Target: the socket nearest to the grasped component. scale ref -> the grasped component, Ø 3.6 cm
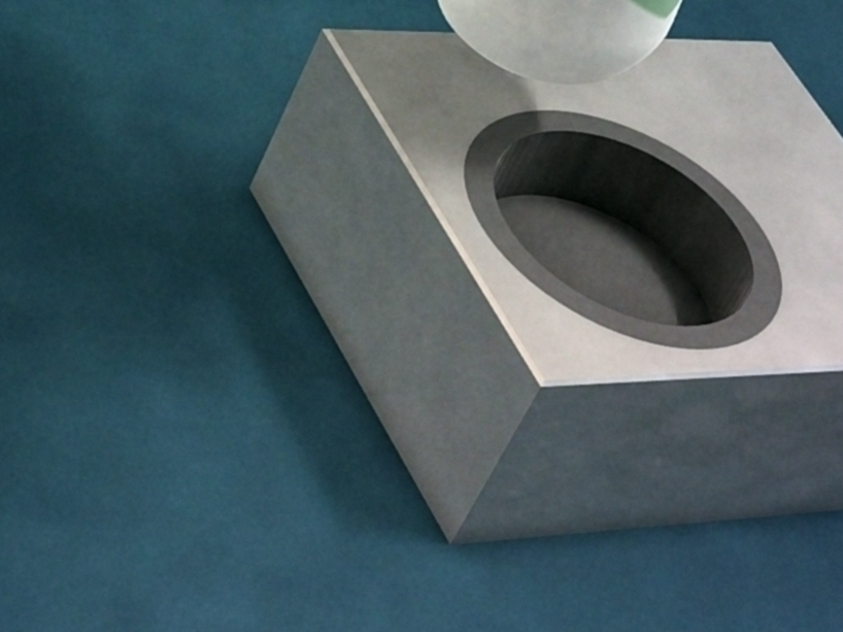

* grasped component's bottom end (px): (524, 47)
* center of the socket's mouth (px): (624, 225)
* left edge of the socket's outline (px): (499, 157)
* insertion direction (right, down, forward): [-0.37, 0.69, 0.62]

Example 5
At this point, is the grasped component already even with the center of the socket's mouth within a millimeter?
no
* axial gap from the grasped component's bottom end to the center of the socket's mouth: 10 mm
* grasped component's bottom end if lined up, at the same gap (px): (656, 171)
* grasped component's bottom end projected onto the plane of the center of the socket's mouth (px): (496, 102)

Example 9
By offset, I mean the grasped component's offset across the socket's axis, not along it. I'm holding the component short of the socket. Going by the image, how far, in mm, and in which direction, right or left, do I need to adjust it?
25 mm, right

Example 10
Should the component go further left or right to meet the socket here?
right

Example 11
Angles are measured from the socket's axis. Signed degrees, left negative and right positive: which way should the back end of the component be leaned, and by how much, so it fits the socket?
+5°

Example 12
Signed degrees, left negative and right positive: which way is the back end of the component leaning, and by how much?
-5°

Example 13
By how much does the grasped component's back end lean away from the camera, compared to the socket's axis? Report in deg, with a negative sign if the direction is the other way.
3

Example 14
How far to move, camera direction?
13 mm toward the camera.

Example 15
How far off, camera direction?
13 mm too far from the camera.
